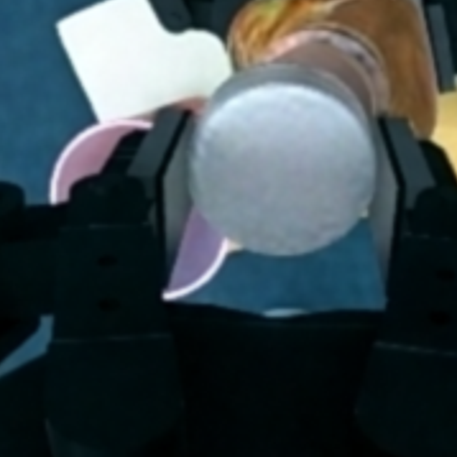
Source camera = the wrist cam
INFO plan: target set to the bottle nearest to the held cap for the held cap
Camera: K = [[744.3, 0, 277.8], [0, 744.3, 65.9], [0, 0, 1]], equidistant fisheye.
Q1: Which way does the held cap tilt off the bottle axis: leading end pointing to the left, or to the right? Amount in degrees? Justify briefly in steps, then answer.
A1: Leading end at (283, 143)
10 mm back along its center line: (282, 161)
If it were straight, that would be at (273, 156)
The difference has a component of 8.8 px to the right
At about 4.7 px/mm, that's 8.8 / 4.7 = 1.9 mm
Its rear end leans asin(1.9 / 10) = 11° that way, so its leading end points to the left
Answer: Left, 11 deg
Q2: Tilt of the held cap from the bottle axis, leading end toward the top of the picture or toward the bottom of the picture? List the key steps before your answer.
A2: Leading end at (283, 143)
10 mm back along its center line: (282, 161)
If it were straight, that would be at (273, 156)
The difference has a component of 4.6 px toward the bottom of the picture
At about 4.55 px/mm, that's 4.6 / 4.55 = 1.0 mm
Its rear end leans asin(1.0 / 10) = 6° that way, so its leading end points toward the top of the picture
Answer: Up
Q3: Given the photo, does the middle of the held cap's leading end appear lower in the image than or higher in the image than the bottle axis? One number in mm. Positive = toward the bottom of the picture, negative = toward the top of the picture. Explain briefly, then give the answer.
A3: Leading end at (283, 143), bottle at (309, 112)
Gap along the axis ≈ 23.0 mm
Pushed straight on, it lands at (302, 117)
Its miss has a component of 5.8 px toward the bottom of the picture
Scale that way ≈ 3.87 px/mm
Offset = 5.8 / 3.87 = 1.5 mm
Answer: +1.5
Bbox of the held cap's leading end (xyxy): [196, 59, 369, 220]
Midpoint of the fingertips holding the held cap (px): (281, 166)
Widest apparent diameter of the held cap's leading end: 174 px
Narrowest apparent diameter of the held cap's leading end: 160 px
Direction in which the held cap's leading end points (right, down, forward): [0.02, -0.28, 0.96]
